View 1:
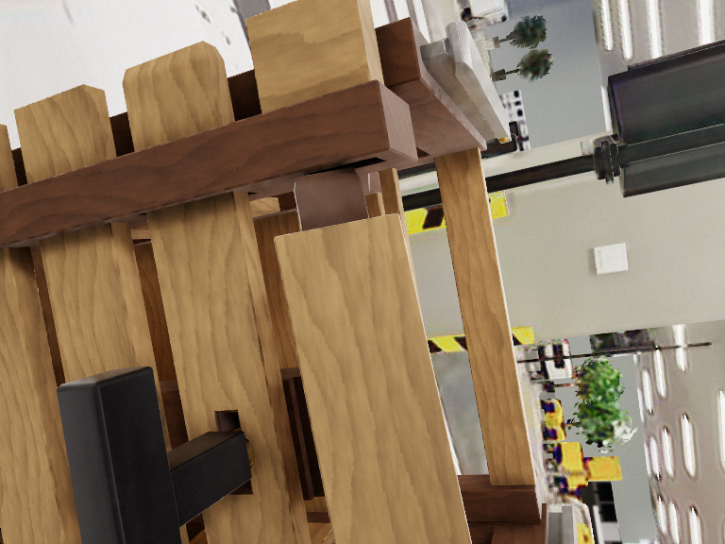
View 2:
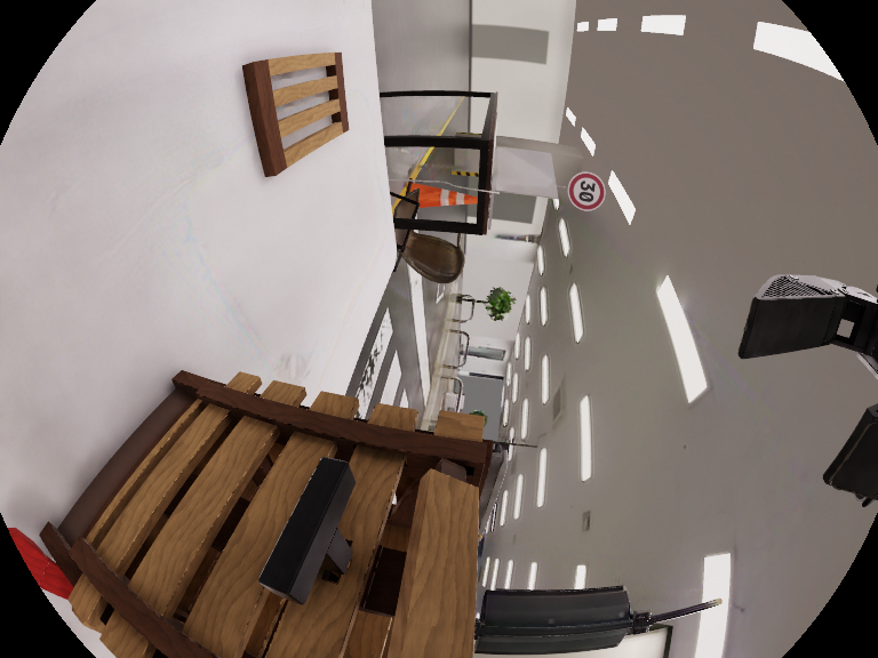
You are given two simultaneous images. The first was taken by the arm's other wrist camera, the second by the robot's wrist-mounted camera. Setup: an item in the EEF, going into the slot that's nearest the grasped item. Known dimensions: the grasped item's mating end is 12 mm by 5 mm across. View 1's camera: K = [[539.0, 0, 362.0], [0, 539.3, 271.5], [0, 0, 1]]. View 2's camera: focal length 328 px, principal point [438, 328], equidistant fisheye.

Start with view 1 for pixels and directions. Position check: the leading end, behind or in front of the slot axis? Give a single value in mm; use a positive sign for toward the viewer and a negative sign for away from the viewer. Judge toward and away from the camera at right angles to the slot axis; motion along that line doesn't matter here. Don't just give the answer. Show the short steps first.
View 1: leading end at [324, 174], slot at [341, 168]
View 2: leading end at [451, 464], slot at [455, 469]
Let g be the gap along the axis, d the offset away from view 1's camera, and s the offset to the right in view 1
s ≈ -3.3 mm
In view 1 it looks 0.5 mm out along the axis: 0.99 g + 0.17 d = 0.5
In view 2 it looks -1.6 mm out along the axis: 0.82 g + 0.54 d + 0.2 s = -1.6
Solving: g = 1.1 mm, d = -3.4 mm
=> 3.4
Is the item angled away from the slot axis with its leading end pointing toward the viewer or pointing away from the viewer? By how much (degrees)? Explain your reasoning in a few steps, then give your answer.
Leading end at [324, 174]
50 mm back along its center line: [382, 451]
If it were straight, that would be at [372, 444]
The difference has a component of 11.1 px toward the viewer
At about 1.98 px/mm, that's 11.1 / 1.98 = 5.6 mm
Its rear end leans asin(5.6 / 50) = 6° that way, so its leading end points away from the viewer
=> away, 6°
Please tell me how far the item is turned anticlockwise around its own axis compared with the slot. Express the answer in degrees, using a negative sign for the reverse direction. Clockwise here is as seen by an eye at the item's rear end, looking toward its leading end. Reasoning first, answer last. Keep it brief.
Across its leading end, its midline runs from [293, 180] to [355, 168]
Matched to the slot, that would run from [297, 183] to [352, 165]
So it's rolled about 26° clockwise
=> -26
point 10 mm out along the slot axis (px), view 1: [351, 221]
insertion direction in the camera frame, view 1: [-0.17, -0.98, -0.03]
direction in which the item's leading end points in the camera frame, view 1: [-0.21, -0.97, 0.09]
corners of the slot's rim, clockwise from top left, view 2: [439, 462], [473, 467], [471, 475], [438, 470]
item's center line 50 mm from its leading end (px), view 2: [440, 575]
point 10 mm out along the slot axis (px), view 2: [452, 488]
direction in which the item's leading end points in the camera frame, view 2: [0.10, -0.43, 0.90]
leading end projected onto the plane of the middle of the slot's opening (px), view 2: [452, 462]
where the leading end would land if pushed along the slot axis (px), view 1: [323, 168]
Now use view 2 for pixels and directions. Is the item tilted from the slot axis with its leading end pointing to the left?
yes
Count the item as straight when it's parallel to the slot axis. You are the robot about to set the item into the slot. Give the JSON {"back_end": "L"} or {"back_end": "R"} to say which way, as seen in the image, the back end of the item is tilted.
{"back_end": "R"}
